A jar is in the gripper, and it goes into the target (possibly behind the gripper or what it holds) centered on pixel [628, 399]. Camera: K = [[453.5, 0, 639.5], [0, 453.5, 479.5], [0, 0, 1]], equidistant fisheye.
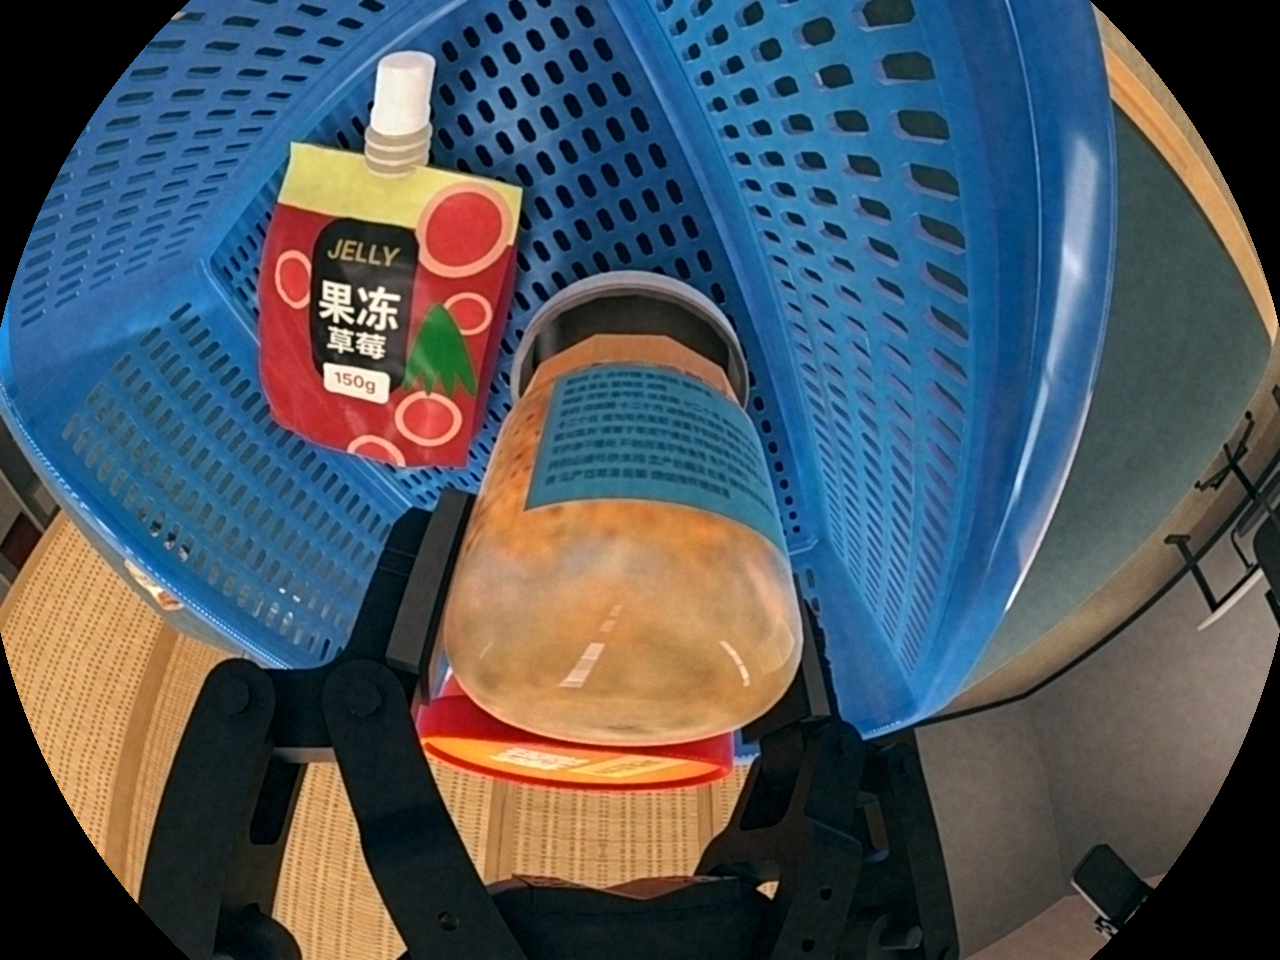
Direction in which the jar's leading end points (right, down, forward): [0.01, -0.72, 0.69]
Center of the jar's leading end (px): x=629, y=433
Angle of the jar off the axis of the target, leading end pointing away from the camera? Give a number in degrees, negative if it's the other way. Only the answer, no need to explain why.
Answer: -1
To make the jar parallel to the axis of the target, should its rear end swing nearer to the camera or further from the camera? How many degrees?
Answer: Nearer, 1°
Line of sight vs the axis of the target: 35°
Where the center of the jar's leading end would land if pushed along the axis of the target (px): x=630, y=410
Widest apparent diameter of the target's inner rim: 222 px
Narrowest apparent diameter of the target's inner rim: 183 px
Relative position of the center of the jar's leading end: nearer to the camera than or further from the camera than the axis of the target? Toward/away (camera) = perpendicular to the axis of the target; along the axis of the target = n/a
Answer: Further
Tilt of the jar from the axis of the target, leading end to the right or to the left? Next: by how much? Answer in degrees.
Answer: 0°
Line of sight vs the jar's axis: 41°
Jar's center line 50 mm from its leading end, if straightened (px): x=623, y=592
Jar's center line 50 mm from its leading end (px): x=624, y=595
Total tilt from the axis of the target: 1°
